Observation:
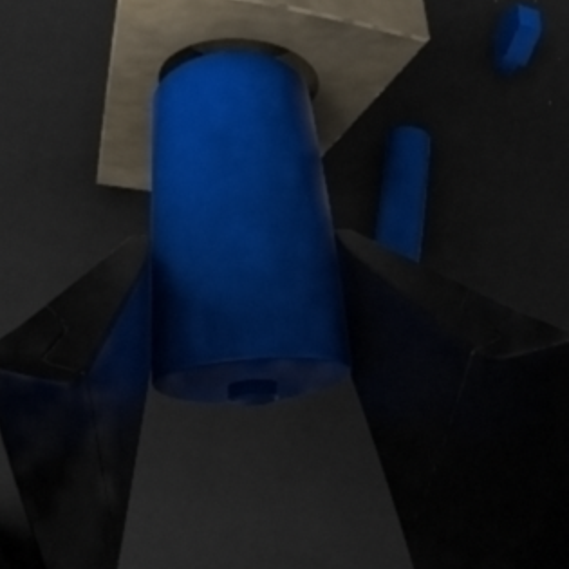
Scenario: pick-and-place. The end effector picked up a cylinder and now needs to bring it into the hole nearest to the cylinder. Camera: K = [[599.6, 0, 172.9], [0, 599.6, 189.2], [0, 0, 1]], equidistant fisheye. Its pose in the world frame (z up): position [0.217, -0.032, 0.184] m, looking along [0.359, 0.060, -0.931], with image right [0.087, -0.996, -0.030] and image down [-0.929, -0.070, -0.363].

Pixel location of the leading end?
(230, 104)

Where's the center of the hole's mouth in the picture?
(238, 85)

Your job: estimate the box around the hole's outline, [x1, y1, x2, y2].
[158, 38, 318, 123]

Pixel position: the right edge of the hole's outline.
(318, 90)

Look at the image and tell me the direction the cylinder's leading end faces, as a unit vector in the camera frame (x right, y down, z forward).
[-0.02, -0.86, 0.52]

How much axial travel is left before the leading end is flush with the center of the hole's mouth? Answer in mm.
4.4 mm

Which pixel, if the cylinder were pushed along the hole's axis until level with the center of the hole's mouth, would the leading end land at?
(231, 86)

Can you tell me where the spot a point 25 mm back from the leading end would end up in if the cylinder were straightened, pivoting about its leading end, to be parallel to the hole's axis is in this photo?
(223, 217)

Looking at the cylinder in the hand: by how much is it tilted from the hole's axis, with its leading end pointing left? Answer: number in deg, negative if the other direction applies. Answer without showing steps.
7

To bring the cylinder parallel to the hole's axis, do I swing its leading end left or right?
right

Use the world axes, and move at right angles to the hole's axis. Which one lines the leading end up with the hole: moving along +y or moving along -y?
-y

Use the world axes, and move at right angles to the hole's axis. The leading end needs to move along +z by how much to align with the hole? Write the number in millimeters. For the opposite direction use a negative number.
0.5

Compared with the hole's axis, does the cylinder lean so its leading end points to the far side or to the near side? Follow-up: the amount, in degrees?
10° to the far side

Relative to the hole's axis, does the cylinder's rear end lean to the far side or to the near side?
near side

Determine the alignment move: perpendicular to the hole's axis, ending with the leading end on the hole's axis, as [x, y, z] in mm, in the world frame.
[0.0, -1.5, 0.5]

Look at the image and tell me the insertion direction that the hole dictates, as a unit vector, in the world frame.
[1.00, 0.00, 0.00]

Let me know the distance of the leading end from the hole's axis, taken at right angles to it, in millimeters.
1.6
